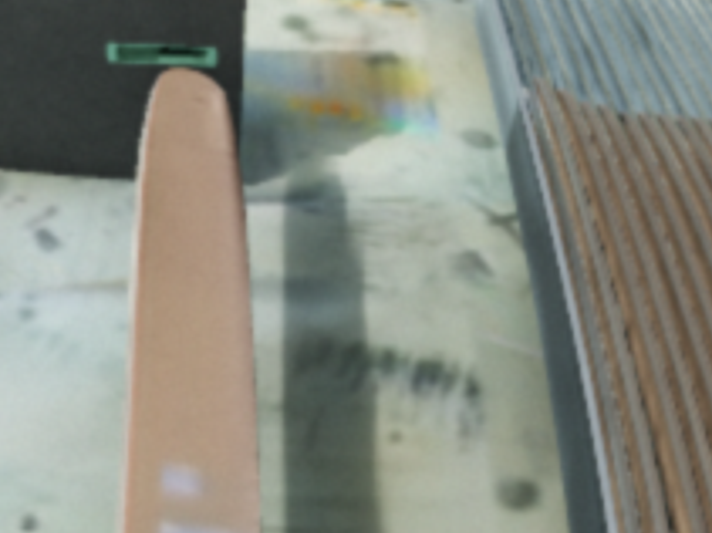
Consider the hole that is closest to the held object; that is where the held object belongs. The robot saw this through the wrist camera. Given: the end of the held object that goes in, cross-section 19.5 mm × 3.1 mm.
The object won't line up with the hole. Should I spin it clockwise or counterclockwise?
Spin it 21° counterclockwise.
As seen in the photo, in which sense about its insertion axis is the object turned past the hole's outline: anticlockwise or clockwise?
clockwise
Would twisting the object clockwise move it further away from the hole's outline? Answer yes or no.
Yes
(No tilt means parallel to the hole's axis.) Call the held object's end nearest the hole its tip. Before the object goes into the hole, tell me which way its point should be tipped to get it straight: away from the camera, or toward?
Away
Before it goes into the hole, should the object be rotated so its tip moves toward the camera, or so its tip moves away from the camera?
It should be rotated so its tip moves away from the camera.
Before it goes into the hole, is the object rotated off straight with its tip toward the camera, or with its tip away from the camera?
It's rotated with its tip toward the camera.
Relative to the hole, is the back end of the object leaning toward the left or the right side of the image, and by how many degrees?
Toward the right side, 5 degrees
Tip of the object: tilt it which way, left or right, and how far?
5° to the right
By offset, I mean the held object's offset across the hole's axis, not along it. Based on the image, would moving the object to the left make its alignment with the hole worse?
No
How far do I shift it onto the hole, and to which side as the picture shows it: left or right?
6.8 mm to the left
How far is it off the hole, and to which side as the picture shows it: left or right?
6.8 mm to the right
